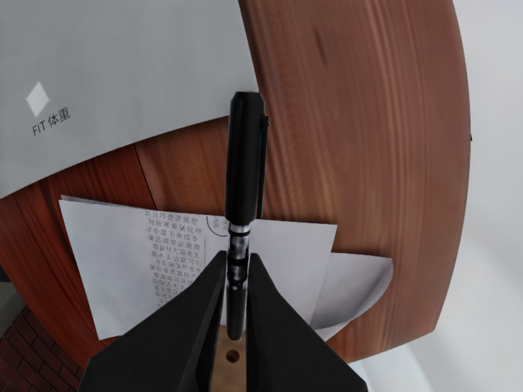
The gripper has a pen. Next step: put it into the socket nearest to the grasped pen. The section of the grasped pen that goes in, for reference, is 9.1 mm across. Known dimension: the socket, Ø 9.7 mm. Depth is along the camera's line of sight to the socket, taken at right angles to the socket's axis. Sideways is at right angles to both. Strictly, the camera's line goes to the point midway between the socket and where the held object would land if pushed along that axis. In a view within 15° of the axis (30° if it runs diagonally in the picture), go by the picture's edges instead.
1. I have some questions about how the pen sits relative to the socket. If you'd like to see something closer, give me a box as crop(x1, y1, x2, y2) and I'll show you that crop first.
crop(190, 280, 290, 380)
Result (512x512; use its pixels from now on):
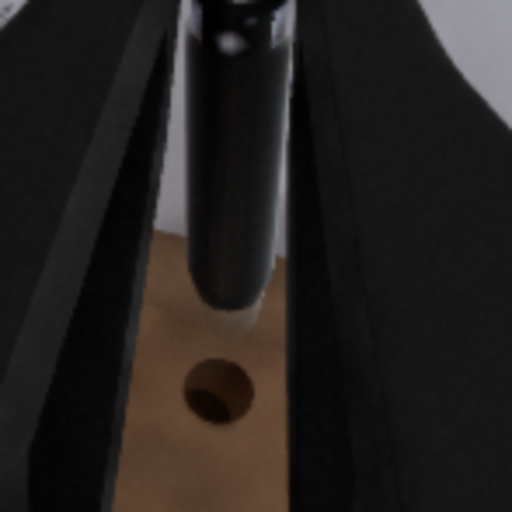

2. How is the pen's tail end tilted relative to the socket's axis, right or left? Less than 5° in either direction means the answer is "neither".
Left

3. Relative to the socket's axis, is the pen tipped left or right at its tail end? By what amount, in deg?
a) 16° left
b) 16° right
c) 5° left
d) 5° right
a

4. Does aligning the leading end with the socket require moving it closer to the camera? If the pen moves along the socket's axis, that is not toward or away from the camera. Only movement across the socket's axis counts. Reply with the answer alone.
No

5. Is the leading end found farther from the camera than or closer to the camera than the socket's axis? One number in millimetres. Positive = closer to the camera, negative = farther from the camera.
+1

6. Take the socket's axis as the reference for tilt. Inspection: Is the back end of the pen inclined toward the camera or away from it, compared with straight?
The back end is inclined 9° away from the camera.

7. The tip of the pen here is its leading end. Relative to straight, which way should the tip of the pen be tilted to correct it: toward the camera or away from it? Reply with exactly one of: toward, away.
away

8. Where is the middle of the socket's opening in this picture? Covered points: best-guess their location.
(218, 390)

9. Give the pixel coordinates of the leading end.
(227, 349)

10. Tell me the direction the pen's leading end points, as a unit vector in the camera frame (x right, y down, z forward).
[-0.09, 0.91, 0.41]

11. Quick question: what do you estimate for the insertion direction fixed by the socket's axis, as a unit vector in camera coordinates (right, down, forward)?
[-0.26, 0.75, 0.61]

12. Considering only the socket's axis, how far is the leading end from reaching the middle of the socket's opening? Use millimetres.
22 mm

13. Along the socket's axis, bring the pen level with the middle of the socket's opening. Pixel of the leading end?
(199, 390)

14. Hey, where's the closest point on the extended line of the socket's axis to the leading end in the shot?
(248, 350)

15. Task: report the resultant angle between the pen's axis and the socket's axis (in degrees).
18°
